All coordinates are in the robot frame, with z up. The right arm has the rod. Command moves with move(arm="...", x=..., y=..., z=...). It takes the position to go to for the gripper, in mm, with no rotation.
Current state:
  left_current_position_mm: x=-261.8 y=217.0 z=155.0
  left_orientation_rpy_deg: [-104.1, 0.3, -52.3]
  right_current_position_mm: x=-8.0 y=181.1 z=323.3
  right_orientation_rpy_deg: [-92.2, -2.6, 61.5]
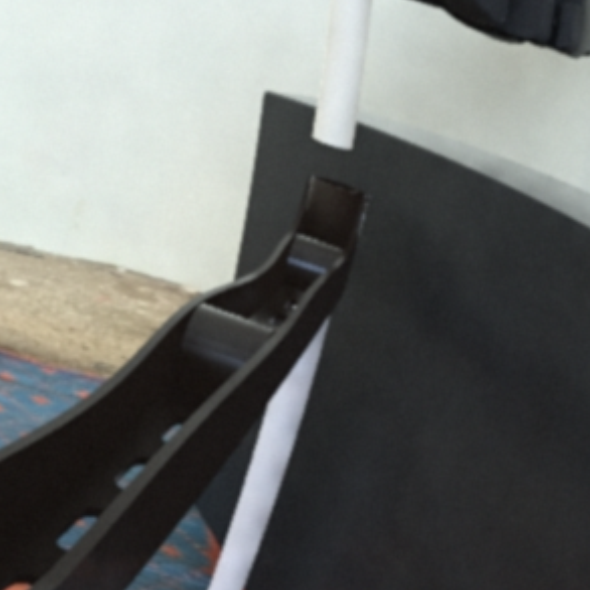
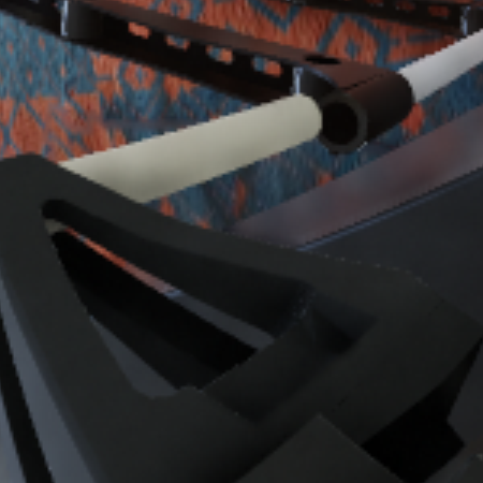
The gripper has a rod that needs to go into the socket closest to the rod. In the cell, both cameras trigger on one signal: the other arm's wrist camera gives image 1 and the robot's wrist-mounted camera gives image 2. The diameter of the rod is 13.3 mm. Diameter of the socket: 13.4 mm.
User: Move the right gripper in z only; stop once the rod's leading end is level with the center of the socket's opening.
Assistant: move(arm="right", x=-8.0, y=181.1, z=309.3)
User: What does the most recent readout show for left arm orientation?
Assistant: [-104.1, 0.3, -52.3]
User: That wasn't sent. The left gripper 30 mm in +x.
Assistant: move(arm="left", x=-231.8, y=217.0, z=155.0)
